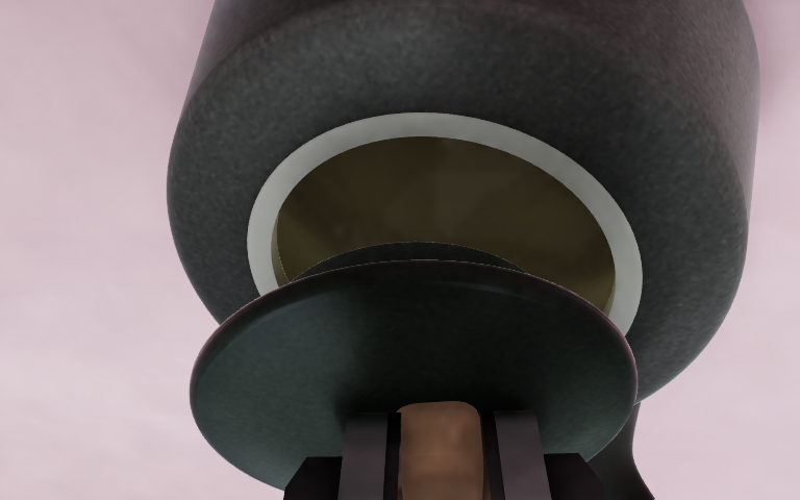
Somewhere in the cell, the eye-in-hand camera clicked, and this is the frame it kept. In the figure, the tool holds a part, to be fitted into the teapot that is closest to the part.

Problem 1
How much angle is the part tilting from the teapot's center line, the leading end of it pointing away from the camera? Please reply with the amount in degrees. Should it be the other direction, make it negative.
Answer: -7
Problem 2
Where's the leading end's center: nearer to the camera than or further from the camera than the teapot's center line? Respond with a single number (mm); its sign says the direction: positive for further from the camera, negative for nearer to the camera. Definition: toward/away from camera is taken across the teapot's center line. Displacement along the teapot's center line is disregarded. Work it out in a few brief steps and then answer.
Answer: Leading end at (410, 335), teapot at (438, 280)
Gap along the axis ≈ 7.2 mm
Pushed straight in, it lands at (418, 300)
Its miss has a component of 23.2 px further from the camera
Scale that way ≈ 4.77 px/mm
Offset = 23.2 / 4.77 = 4.9 mm
Final answer: 4.9
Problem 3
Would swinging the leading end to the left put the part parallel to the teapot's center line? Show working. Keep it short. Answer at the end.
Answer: Leading end at (410, 335)
20 mm back along its center line: (415, 460)
If it were straight, that would be at (386, 447)
The difference has a component of 31.2 px to the right
At about 7.72 px/mm, that's 31.2 / 7.72 = 4.0 mm
Its tail end leans asin(4.0 / 20) = 12° that way, so its leading end points to the left
Final answer: no
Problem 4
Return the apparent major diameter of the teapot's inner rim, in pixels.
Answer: 346 px
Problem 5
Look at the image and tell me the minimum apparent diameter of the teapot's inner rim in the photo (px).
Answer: 249 px
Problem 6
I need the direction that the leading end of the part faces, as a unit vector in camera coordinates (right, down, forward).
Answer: [-0.02, -0.76, 0.65]
